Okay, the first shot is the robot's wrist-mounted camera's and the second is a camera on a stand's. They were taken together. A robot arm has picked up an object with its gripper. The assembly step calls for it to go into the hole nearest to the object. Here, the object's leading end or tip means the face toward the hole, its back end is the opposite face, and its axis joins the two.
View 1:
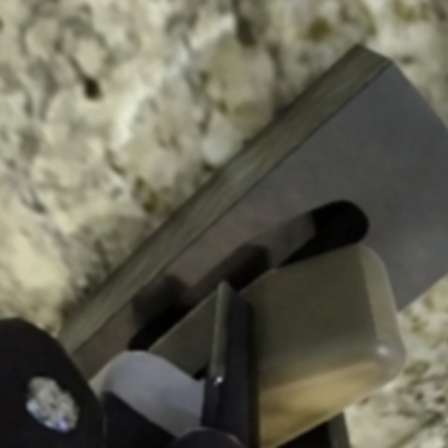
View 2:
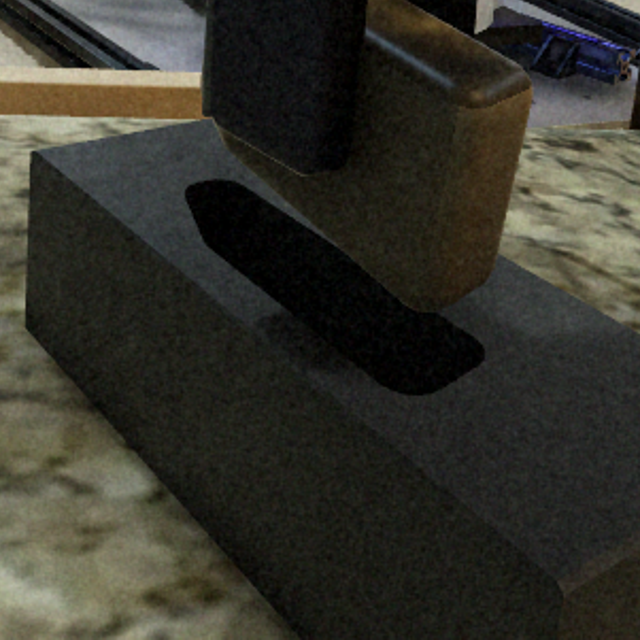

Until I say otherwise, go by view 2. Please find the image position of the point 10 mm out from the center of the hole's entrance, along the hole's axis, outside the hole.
(307, 197)
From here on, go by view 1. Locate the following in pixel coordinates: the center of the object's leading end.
(245, 323)
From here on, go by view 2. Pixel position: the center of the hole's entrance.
(300, 268)
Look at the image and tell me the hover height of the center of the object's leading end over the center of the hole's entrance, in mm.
10.9 mm
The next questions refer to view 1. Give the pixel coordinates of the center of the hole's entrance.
(241, 291)
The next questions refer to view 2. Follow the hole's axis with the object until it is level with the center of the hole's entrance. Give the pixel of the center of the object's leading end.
(305, 267)
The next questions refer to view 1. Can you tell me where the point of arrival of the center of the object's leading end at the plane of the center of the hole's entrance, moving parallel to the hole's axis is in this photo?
(244, 293)
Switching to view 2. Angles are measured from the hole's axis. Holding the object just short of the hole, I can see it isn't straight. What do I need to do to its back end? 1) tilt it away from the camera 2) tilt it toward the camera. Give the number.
1
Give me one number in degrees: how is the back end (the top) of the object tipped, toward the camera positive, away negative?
+6°
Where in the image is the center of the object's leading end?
(312, 189)
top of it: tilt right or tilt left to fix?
left
